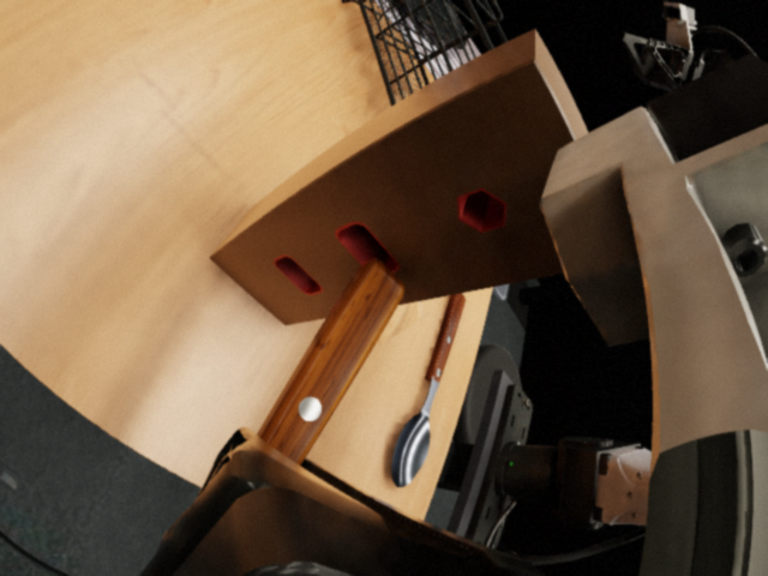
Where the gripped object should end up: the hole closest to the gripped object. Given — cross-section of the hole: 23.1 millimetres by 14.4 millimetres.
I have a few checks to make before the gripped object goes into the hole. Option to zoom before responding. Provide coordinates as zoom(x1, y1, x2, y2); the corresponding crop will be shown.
zoom(260, 170, 520, 430)
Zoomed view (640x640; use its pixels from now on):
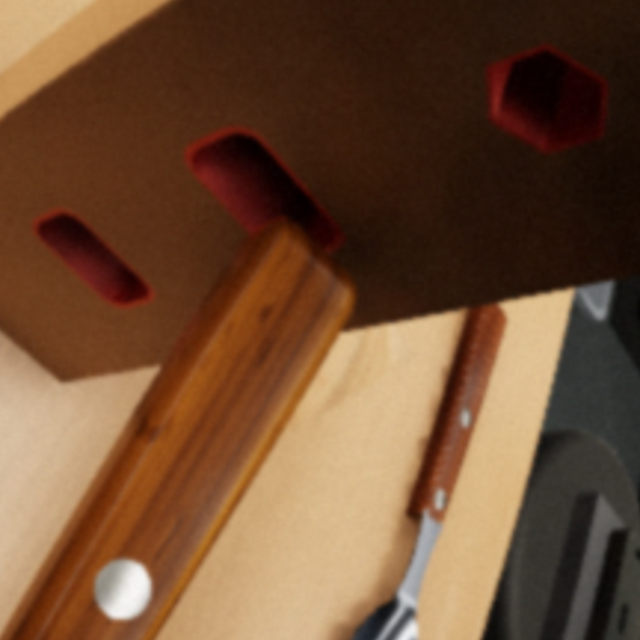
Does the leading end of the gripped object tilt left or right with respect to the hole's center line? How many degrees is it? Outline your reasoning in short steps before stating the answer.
Leading end at (314, 249)
50 mm back along its center line: (132, 547)
If it were straight, that would be at (164, 557)
The difference has a component of 31.2 px left
At about 8.36 px/mm, that's 31.2 / 8.36 = 3.7 mm
Its back end leans asin(3.7 / 50) = 4° that way, so its leading end points right
=> 4 degrees right
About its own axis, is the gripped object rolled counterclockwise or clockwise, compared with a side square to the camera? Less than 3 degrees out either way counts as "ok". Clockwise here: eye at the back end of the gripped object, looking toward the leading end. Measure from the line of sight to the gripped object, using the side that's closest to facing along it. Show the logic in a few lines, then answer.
Across its leading end, its midline runs from (276, 213) to (350, 283)
Square to the camera, that would run from (268, 221) to (360, 277)
So it's rolled about 21° clockwise
=> Clockwise
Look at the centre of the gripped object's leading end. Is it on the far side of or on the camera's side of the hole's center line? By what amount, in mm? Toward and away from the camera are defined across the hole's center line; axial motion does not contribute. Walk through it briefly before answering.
Leading end at (314, 249), hole at (264, 198)
Gap along the axis ≈ 2.5 mm
Pushed straight in, it lands at (320, 236)
Its miss has a component of 8.0 px away from the camera
Scale that way ≈ 4.23 px/mm
Offset = 8.0 / 4.23 = 1.9 mm
=> 1.9 mm to the far side
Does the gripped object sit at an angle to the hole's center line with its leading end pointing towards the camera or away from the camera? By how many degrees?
5 degrees towards
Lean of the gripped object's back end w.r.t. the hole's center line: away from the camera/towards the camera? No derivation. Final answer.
Away
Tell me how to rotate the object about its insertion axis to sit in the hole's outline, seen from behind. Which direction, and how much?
Clockwise, 10 degrees
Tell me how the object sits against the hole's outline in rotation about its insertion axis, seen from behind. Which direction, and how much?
Counterclockwise, 10 degrees
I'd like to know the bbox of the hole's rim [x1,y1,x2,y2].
[181, 126, 347, 260]
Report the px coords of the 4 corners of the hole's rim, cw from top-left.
(181, 156), (247, 126), (347, 241), (278, 260)
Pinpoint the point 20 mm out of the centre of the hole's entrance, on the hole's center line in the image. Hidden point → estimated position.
(205, 302)
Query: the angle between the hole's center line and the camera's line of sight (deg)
52
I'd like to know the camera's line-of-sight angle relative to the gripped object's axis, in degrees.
58
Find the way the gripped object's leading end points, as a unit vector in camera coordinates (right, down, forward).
[0.45, -0.75, 0.49]
